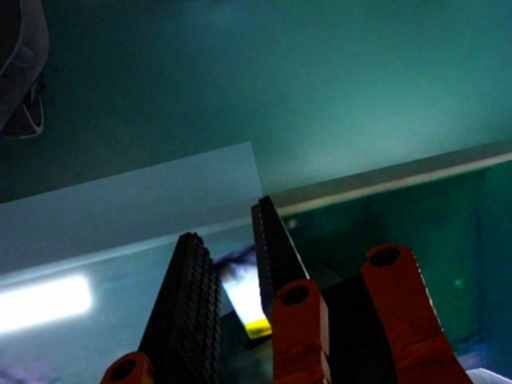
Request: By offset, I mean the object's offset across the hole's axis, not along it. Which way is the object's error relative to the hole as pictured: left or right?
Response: Right
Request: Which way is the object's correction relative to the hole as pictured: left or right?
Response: Left
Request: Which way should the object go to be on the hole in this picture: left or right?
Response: left
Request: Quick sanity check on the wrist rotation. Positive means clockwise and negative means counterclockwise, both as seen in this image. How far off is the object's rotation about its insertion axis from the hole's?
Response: 30°
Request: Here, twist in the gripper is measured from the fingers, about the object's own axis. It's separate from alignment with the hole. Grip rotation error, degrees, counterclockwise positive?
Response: -14°
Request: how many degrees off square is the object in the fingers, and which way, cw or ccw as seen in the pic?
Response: 14° cw
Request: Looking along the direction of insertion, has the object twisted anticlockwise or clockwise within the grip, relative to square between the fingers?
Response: clockwise
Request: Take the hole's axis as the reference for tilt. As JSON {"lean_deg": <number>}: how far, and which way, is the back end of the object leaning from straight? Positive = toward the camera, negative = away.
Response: {"lean_deg": -4}
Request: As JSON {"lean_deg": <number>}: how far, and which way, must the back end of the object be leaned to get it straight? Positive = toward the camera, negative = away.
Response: {"lean_deg": 4}
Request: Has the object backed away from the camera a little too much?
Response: No
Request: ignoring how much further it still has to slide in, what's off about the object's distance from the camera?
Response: it's too close
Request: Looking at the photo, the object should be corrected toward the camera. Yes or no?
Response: No
